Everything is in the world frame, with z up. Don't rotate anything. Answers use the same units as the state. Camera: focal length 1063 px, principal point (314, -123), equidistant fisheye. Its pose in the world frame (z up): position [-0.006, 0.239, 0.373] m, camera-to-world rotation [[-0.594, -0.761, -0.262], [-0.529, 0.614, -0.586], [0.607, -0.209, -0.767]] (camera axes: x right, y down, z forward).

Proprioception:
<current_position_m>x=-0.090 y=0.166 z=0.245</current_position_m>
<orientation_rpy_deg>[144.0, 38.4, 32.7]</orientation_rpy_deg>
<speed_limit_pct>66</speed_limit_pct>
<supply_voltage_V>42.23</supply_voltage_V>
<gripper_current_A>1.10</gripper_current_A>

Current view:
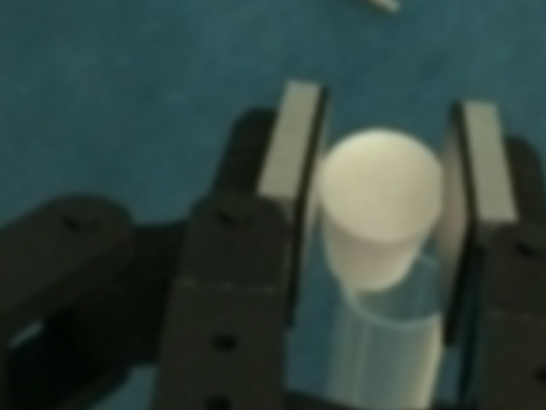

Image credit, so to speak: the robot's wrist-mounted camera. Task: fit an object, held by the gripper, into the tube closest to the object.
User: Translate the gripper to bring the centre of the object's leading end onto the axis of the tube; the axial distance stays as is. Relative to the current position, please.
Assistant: x=-0.004 y=-0.002 z=0.004
